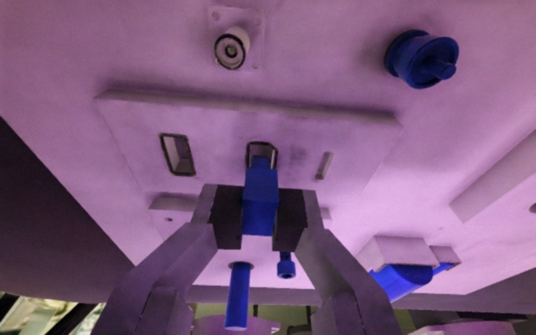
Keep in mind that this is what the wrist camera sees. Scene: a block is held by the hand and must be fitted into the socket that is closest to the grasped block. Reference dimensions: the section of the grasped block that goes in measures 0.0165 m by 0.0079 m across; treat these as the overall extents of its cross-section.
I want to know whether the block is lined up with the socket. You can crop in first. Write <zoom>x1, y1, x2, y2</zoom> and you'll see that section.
<zoom>200, 120, 330, 250</zoom>
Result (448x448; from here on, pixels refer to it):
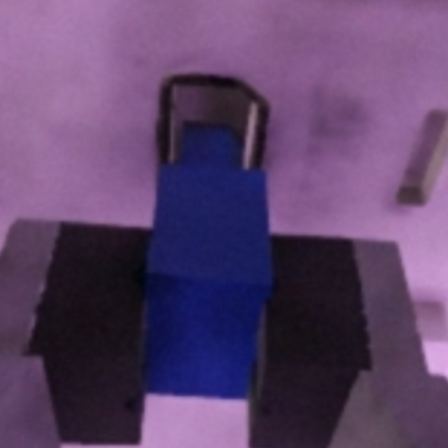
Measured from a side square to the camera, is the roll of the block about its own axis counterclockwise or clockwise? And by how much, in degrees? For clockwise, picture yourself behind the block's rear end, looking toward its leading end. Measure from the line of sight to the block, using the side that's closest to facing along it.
2° clockwise
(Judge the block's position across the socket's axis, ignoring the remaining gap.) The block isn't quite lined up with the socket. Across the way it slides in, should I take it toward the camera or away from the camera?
toward
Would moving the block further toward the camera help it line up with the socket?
Yes
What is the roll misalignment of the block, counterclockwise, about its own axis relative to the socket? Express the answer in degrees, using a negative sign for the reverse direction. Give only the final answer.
0
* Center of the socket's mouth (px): (210, 149)
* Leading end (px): (208, 171)
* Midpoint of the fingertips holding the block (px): (205, 255)
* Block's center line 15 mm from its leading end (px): (204, 259)
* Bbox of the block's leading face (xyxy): [176, 121, 243, 214]
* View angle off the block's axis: 43°
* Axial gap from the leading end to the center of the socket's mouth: 0.2 cm
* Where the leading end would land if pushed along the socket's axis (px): (209, 159)
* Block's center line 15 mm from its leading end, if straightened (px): (204, 259)
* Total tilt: 0°
